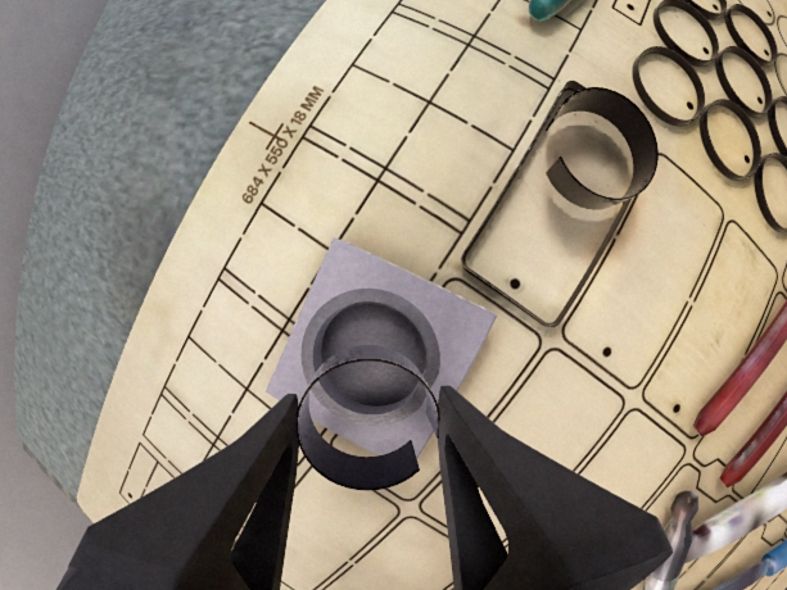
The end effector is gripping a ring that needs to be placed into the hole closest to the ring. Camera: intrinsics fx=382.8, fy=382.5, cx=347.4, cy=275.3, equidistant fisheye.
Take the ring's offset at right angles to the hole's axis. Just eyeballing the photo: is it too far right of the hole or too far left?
It's too far right.

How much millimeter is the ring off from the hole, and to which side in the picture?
4 mm to the right

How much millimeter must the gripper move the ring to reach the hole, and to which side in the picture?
4 mm to the left

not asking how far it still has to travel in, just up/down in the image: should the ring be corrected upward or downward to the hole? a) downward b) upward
b

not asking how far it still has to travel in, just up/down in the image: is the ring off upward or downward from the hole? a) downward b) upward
a

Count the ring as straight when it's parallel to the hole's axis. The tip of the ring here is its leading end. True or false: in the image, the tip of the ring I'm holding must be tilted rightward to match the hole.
True

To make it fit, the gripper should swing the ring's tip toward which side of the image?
Right

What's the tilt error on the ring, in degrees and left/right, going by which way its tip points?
12.6° left
